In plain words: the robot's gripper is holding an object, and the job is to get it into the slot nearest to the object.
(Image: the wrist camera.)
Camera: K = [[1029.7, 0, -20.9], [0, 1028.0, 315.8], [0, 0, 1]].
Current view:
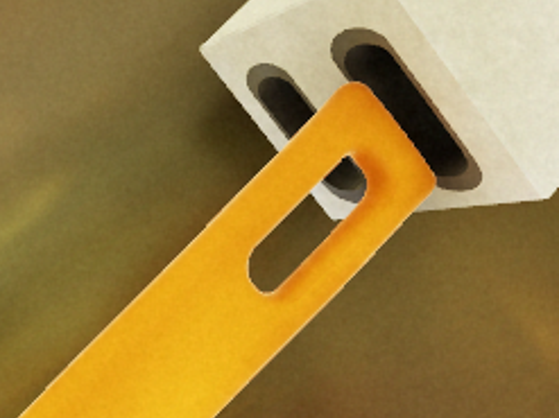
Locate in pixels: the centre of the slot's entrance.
[405, 112]
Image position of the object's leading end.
[395, 130]
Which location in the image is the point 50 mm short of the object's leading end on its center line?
[172, 366]
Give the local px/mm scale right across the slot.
7.0
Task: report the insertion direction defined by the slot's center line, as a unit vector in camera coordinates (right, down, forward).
[0.71, -0.68, 0.17]
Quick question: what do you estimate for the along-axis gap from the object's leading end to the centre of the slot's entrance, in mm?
1 mm
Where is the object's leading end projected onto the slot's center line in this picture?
[400, 117]
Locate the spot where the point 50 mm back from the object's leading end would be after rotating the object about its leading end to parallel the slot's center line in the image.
[167, 363]
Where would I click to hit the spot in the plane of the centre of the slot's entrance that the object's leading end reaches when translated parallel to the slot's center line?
[400, 125]
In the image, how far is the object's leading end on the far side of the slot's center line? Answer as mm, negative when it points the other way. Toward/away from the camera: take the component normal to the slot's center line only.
3
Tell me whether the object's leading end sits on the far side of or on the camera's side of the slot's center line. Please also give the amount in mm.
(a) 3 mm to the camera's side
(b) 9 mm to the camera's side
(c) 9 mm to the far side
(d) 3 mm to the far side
d
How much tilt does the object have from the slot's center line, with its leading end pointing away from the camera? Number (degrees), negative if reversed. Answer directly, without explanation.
1
